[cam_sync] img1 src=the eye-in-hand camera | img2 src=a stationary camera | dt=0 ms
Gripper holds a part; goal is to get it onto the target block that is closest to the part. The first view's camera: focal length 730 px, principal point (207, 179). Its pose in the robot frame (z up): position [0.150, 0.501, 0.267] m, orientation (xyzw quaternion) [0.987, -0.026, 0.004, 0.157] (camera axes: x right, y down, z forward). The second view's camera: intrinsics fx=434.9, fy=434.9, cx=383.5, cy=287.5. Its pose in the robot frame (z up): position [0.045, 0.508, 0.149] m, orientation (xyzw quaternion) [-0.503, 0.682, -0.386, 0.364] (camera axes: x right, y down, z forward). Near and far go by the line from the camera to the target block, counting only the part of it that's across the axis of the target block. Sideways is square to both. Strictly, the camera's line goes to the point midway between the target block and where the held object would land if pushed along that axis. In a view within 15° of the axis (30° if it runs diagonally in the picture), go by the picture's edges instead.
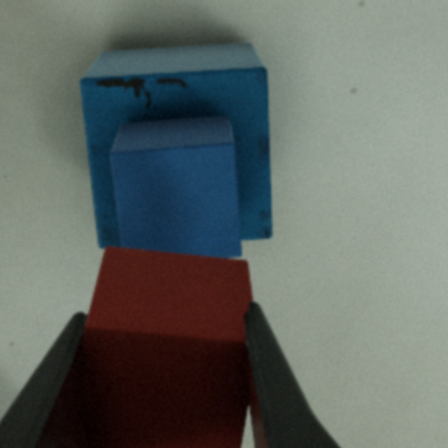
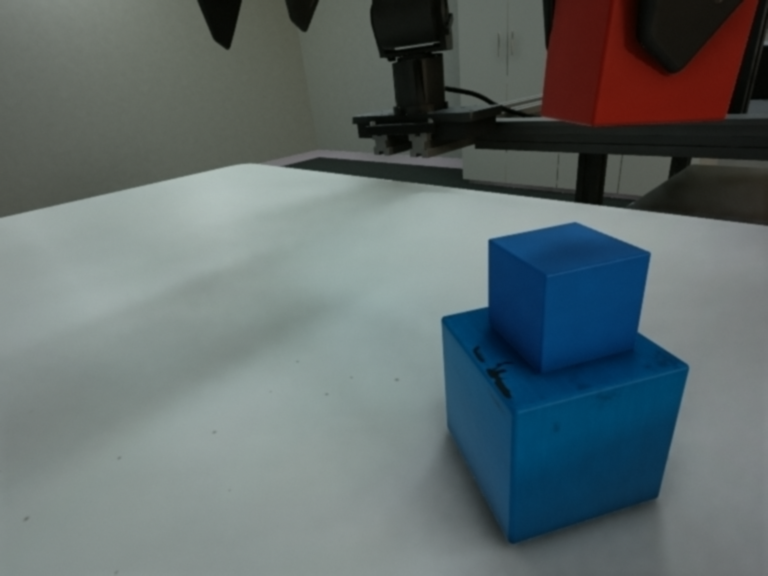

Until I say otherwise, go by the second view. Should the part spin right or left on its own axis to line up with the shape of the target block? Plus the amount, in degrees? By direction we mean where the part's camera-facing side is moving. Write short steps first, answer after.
Across its leading end, its midline runs from (562, 121) to (680, 115)
Matched to the target block, that would run from (568, 122) to (672, 115)
So it's rolled about 11° left
Answer: 11° right
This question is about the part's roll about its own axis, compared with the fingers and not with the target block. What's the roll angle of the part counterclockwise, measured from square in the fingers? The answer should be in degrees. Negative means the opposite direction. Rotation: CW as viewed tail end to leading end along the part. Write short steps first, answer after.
Across its leading end, its midline runs from (562, 121) to (680, 115)
Square in the fingers, that would run from (568, 122) to (672, 115)
So it's rolled about 10° clockwise
Answer: -10
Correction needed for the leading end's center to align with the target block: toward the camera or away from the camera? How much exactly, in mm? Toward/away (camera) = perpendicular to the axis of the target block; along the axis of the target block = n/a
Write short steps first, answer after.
The second view: leading end at (621, 118), target block at (562, 244)
The first view: leading end at (169, 314), target block at (177, 206)
Let g be the gap along the axis, d the offset away from the second view's camera, and s the offset to the right in the second view
s ≈ 10.7 mm
In the second view it looks 30.2 mm out along the axis: 0.93 g + 0.36 d - 0.02 s = 30.2
In the first view it looks -0.1 mm across the axis (right is positive): 0.86 d - 0.5 s = -0.1
Solving: g = 30.3 mm, d = 6.1 mm
Answer: 6.1 mm toward
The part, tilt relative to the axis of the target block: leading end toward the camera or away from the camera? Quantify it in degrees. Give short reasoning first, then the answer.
If it were straight, the part would be seen about 83° from end-on
It's seen about 85° from end-on
Its tail end leans 85 - 83 = 2° away from the camera, so its leading end points toward the camera
Answer: 2° toward
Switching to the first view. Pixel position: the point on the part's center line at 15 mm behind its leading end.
(167, 358)
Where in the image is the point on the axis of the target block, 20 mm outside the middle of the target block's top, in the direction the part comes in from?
(175, 239)
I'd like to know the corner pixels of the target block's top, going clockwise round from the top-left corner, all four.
(108, 152), (235, 142), (243, 258), (122, 267)
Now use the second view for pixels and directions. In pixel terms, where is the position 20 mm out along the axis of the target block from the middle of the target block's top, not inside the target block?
(568, 168)
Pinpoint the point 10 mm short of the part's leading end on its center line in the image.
(630, 71)
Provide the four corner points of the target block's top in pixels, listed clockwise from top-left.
(486, 238), (576, 219), (653, 251), (545, 276)
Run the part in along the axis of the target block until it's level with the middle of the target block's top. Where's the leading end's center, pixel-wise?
(607, 237)
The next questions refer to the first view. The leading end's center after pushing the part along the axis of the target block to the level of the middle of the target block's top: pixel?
(174, 254)
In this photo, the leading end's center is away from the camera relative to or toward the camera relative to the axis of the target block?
away
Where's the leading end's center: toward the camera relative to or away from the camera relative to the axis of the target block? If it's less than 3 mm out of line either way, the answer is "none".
away
